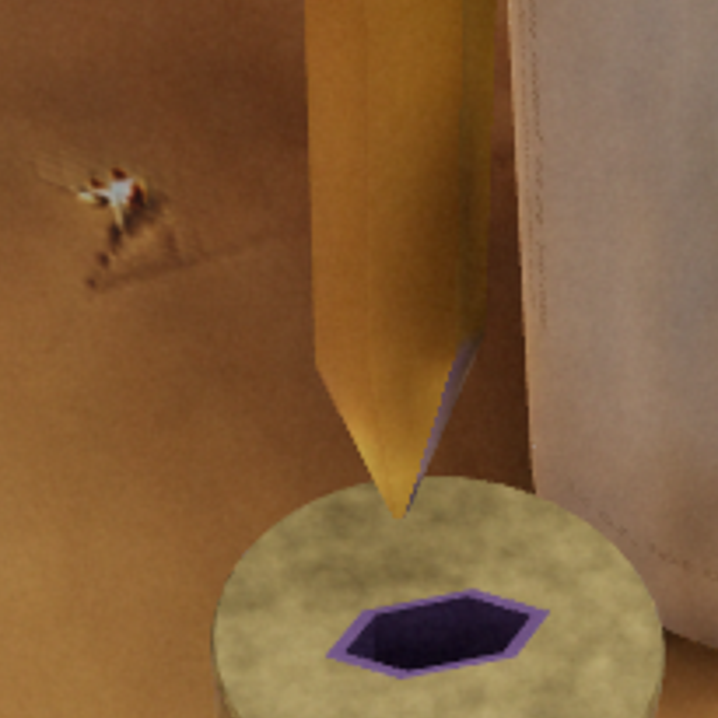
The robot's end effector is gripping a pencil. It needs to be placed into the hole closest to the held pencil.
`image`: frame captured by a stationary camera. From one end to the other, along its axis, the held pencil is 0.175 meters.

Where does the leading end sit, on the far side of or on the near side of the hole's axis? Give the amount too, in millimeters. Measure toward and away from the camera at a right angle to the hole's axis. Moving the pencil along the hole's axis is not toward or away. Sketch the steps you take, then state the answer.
Leading end at (399, 517), hole at (438, 633)
Gap along the axis ≈ 10.1 mm
Pushed straight in, it lands at (396, 608)
Its miss has a component of 22.2 px to the far side
Scale that way ≈ 9.64 px/mm
Offset = 22.2 / 9.64 = 2.3 mm
So: 2.3 mm to the far side
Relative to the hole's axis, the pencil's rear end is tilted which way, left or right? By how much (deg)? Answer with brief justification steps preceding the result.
Leading end at (399, 517)
30 mm back along its center line: (400, 164)
If it were straight, that would be at (412, 190)
The difference has a component of 13.4 px left
At about 15.46 px/mm, that's 13.4 / 15.46 = 0.9 mm
Its rear end leans asin(0.9 / 30) = 2° that way, so its leading end points right
So: 2 deg left
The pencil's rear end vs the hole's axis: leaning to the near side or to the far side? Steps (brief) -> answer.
Leading end at (399, 517)
30 mm back along its center line: (400, 164)
If it were straight, that would be at (412, 190)
The difference has a component of 27.1 px to the far side
At about 9.63 px/mm, that's 27.1 / 9.63 = 2.8 mm
Its rear end leans asin(2.8 / 30) = 5° that way, so its leading end points to the near side
So: Far side
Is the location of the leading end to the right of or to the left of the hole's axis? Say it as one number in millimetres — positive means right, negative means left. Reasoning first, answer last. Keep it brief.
Leading end at (399, 517), hole at (438, 633)
Gap along the axis ≈ 10.1 mm
Pushed straight in, it lands at (396, 608)
Its miss has a component of 43.3 px left
Scale that way ≈ 12.93 px/mm
Offset = 43.3 / 12.93 = 3.3 mm
So: -3.3
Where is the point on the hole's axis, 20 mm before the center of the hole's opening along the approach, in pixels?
(449, 445)
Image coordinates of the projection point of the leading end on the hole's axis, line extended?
(443, 542)
